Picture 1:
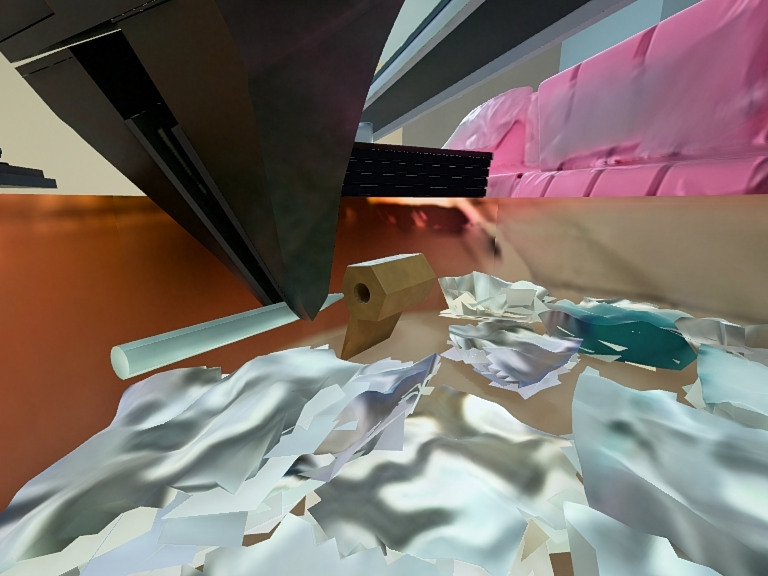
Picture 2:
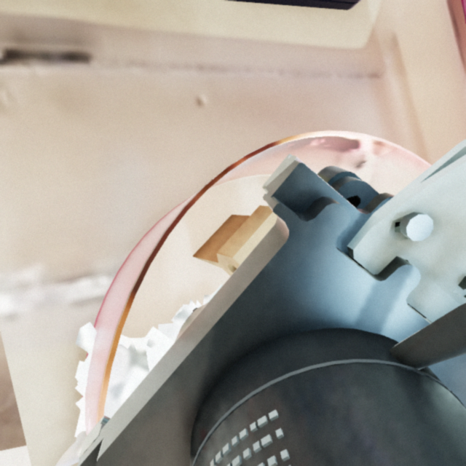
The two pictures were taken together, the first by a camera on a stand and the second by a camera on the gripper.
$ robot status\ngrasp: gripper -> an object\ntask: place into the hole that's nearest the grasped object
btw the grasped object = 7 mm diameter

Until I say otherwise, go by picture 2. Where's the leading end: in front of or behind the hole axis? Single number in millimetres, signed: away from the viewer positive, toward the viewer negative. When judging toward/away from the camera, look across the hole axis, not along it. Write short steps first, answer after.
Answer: Picture 2: leading end at (222,285), hole at (234,270)
Picture 1: leading end at (342,295), hole at (361,293)
Let g be the gap along the axis, d the offset away from picture 2's camera, and s the offset to the right in picture 2
s ≈ 0.4 mm
In picture 2 it looks 10.2 mm out along the axis: 0.94 g + 0.34 d = 10.2
In picture 1 it looks -1.7 mm across the axis (down is positive): 0.99 d + 0.1 s = -1.7
Solving: g = 11.5 mm, d = -1.8 mm
=> -1.8
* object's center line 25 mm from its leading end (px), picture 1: (299,308)
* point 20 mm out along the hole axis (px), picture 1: (327,304)
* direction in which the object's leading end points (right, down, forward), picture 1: [0.47, -0.16, 0.87]
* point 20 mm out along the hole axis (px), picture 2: (211,297)
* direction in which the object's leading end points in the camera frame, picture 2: [0.47, -0.77, 0.43]
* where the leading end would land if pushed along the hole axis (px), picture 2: (235,269)
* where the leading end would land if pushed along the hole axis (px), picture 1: (361,289)
